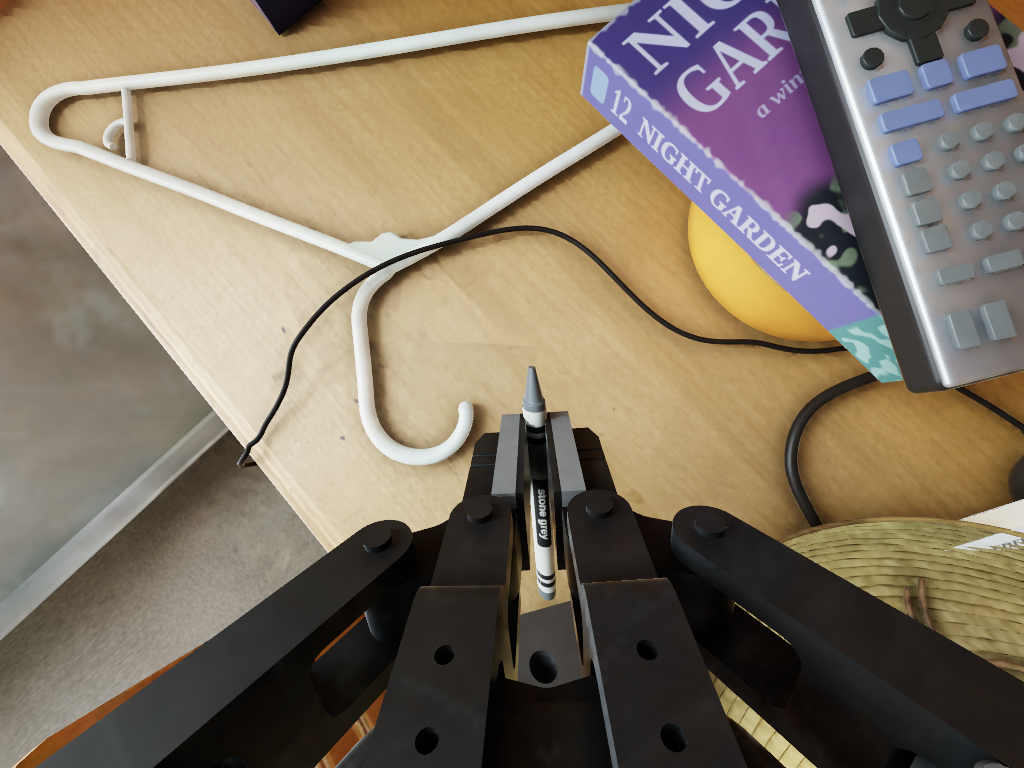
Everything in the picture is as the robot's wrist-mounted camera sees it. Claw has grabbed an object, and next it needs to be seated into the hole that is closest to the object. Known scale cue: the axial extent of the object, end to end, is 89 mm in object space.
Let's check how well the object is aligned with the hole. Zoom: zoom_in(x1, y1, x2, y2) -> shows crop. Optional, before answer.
zoom_in(440, 500, 680, 740)
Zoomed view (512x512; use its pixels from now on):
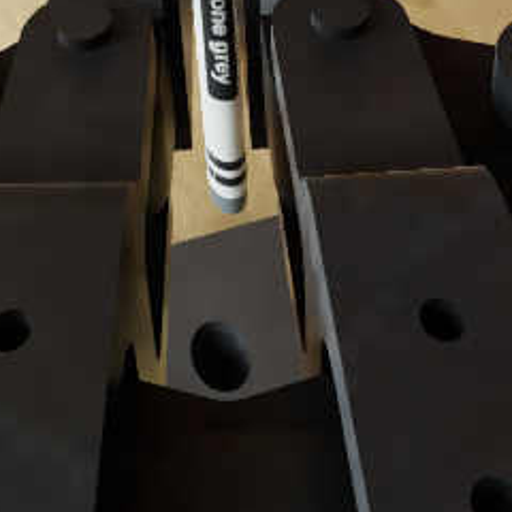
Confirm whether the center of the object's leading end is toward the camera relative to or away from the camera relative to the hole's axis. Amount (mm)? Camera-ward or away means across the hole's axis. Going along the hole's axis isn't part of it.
9 mm away
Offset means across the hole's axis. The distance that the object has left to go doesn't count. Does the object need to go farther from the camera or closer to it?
Closer to the camera, by 9 mm.
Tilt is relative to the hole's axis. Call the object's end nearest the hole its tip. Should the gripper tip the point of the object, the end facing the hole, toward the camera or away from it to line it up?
Toward the camera
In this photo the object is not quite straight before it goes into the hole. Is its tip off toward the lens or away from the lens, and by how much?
Away from the lens, 6°
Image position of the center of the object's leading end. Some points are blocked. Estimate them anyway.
(229,196)
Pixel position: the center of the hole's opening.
(220,355)
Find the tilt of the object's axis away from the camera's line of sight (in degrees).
36
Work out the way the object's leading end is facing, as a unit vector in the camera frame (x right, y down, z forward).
[0.09, 0.88, 0.47]
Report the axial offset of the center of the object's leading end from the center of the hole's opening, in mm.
25
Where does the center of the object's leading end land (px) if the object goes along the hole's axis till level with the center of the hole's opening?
(236,302)
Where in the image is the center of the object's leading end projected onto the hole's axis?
(211,246)
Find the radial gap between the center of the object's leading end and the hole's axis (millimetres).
10
